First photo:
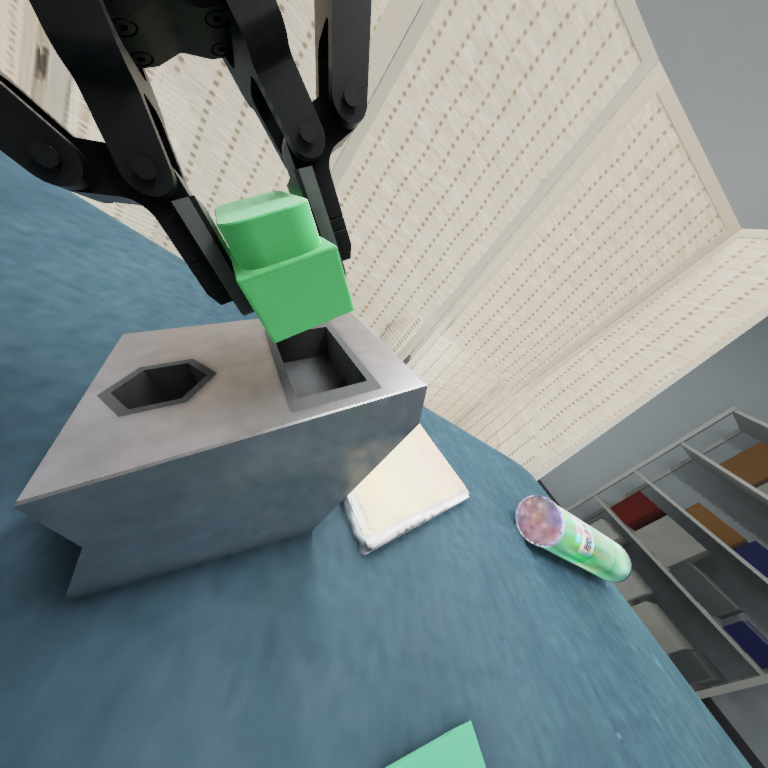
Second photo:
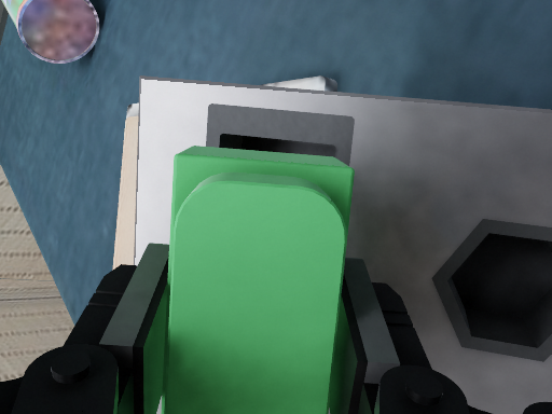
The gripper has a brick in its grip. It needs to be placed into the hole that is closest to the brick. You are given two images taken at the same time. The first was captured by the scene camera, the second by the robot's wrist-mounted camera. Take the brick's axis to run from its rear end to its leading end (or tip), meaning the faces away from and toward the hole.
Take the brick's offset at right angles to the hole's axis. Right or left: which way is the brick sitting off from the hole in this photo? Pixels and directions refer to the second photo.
right
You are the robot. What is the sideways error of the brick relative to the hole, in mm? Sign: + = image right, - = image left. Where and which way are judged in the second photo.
+5.2 mm
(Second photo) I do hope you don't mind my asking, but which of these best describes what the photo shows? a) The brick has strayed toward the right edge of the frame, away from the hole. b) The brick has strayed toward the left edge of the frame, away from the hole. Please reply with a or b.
a
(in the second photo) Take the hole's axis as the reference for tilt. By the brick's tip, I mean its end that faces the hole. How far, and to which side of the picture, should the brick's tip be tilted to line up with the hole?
16° to the right
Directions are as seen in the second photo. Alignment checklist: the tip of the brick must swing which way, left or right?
right
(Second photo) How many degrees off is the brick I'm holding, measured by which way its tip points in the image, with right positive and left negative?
-16°
